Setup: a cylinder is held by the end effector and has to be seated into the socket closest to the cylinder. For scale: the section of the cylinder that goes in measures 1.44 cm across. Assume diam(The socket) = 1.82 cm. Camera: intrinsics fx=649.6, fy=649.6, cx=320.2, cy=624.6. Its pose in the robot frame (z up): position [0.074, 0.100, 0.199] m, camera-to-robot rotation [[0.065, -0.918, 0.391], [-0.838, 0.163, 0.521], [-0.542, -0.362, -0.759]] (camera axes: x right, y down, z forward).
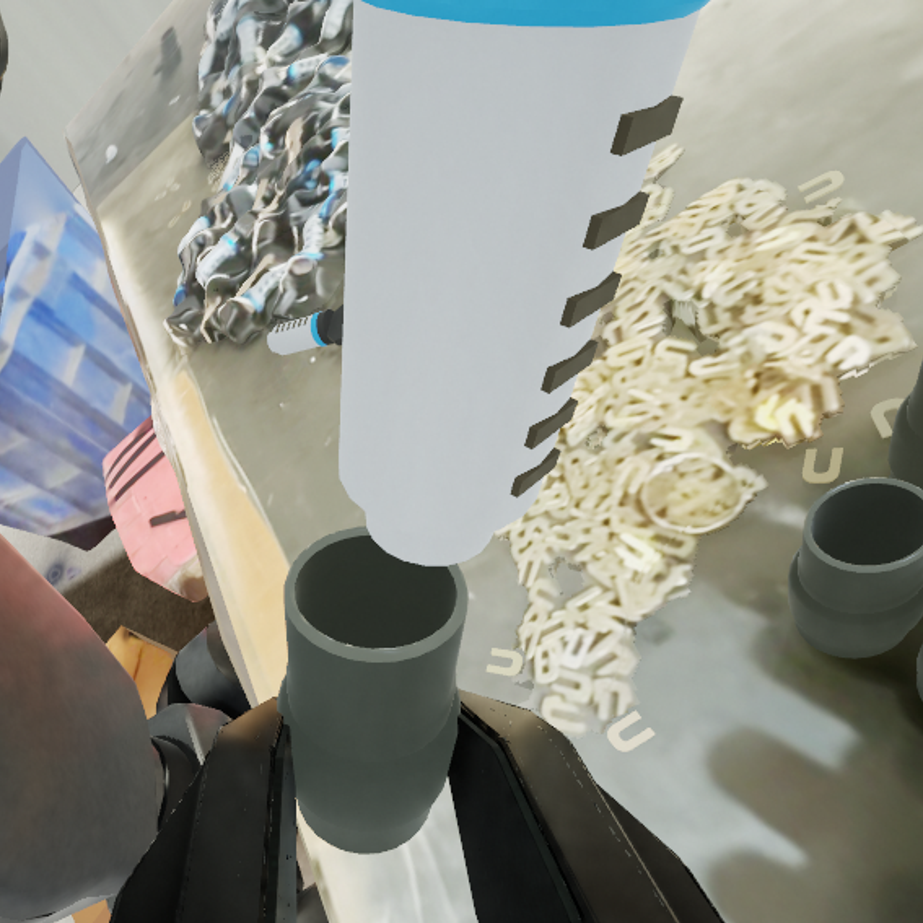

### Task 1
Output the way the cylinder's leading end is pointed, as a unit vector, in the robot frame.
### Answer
[-0.28, 0.51, -0.81]

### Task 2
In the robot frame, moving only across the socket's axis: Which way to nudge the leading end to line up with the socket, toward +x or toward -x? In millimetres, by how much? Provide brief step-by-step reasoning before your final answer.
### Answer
Move to the right ≈ -4.5 mm, along [-0.05, -0.88, -0.48]
Move further from the camera ≈ 11.5 mm, along [0.95, 0.12, -0.30]
x: -4.5 × -0.05 + 11.5 × 0.95 = 11.1 mm
Answer: 11.1 mm +x

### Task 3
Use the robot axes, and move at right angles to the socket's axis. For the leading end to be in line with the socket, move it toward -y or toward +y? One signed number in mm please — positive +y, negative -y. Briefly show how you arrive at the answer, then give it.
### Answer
Move to the right ≈ -4.5 mm, along [-0.05, -0.88, -0.48]
Move further from the camera ≈ 11.5 mm, along [0.95, 0.12, -0.30]
y: -4.5 × -0.88 + 11.5 × 0.12 = 5.3 mm
Answer: +5.3

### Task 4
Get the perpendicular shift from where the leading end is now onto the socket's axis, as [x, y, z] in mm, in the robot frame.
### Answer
[11.1, 5.2, -1.3]

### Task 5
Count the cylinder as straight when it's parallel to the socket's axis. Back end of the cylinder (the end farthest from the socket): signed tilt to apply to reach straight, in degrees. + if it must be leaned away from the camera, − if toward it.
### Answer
2°

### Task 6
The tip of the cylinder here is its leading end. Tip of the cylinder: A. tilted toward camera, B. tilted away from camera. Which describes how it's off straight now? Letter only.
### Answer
B

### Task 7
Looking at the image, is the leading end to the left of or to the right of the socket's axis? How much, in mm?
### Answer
4.5 mm right

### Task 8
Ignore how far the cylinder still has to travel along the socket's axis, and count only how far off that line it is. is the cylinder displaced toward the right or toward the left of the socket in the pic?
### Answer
toward the right

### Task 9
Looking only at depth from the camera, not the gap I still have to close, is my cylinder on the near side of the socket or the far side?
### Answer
It's on the near side.

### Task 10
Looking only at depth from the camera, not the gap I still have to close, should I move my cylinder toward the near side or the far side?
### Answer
Toward the far side.

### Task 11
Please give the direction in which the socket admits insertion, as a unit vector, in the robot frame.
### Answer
[-0.32, 0.47, -0.82]

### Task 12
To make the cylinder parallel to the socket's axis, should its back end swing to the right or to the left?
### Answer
Left
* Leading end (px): (428, 520)
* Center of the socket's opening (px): (375, 584)
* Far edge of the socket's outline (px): (381, 531)
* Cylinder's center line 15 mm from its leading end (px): (461, 334)
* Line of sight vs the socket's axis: 45°
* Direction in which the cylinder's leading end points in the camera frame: [-0.01, 0.63, 0.77]
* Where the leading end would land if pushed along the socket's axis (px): (411, 667)
